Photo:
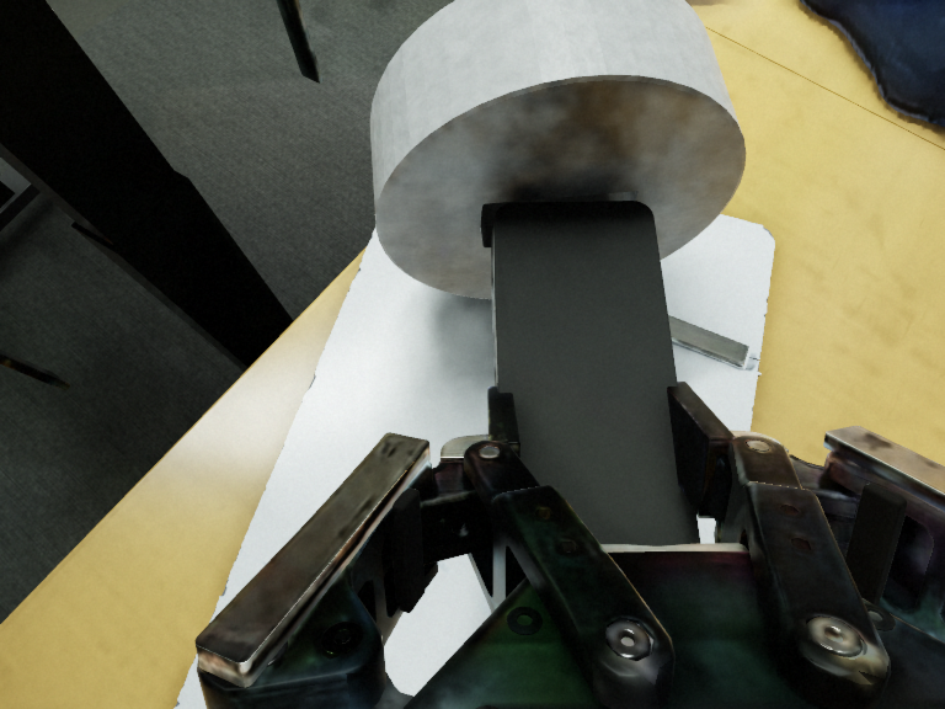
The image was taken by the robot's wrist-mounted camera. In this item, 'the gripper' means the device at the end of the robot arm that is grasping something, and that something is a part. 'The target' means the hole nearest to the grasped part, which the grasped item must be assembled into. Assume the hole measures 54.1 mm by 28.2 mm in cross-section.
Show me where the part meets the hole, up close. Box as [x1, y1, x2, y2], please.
[280, 80, 850, 650]
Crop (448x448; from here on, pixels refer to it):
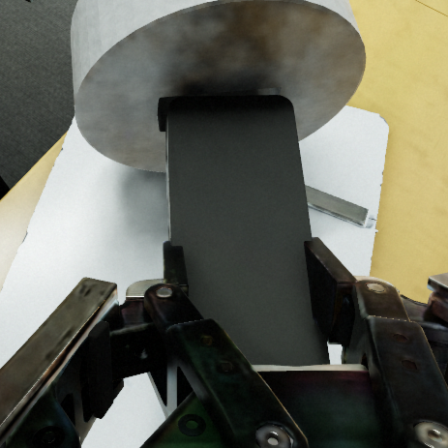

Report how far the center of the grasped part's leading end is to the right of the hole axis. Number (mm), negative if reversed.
3.8

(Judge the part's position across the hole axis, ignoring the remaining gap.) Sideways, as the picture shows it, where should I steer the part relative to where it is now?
Further left

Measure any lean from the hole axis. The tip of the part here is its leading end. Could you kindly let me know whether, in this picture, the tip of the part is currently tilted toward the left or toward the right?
The tip is tilted toward the right.

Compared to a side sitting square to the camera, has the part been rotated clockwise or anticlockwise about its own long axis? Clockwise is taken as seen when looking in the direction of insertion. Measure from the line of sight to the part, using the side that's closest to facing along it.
Clockwise

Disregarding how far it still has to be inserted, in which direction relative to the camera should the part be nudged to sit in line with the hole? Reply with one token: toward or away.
away

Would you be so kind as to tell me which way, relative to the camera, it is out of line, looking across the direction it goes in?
Toward the camera
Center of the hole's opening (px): (216, 111)
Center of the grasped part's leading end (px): (224, 111)
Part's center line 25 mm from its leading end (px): (229, 163)
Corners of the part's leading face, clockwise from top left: (173, 94), (286, 93), (270, 126), (170, 127)
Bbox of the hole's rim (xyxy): [156, 86, 283, 132]
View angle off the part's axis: 58 degrees
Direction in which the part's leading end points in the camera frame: [-0.01, -0.94, 0.33]
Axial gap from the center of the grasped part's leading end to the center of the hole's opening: 4.7 mm
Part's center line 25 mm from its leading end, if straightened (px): (234, 162)
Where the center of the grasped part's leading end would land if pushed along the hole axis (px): (223, 102)
